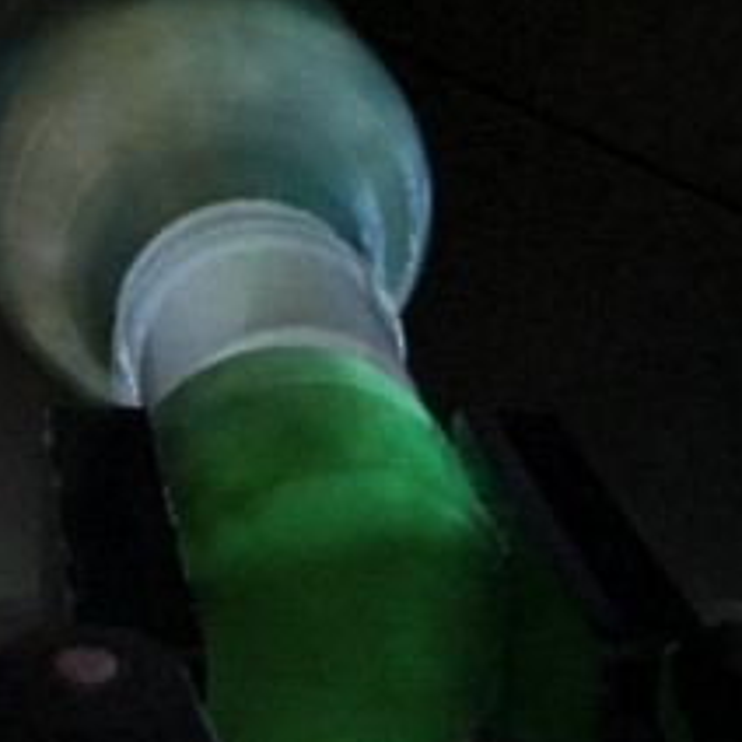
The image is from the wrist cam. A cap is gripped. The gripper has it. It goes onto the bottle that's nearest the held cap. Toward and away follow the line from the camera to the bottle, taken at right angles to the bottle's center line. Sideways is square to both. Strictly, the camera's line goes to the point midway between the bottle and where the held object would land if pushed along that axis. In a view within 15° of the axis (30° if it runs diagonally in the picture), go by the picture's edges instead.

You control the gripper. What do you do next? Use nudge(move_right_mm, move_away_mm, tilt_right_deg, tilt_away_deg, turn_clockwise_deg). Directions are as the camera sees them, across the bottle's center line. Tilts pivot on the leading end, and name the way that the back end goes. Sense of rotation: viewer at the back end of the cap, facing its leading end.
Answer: nudge(1.9, -2.4, -1, -3, 0)
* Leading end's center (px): (281, 496)
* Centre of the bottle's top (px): (293, 456)
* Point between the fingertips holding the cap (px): (292, 530)
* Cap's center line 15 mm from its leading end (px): (316, 588)
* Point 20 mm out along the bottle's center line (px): (334, 566)
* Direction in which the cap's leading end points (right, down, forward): [-0.01, -0.33, 0.94]
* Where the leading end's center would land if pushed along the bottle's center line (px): (280, 491)
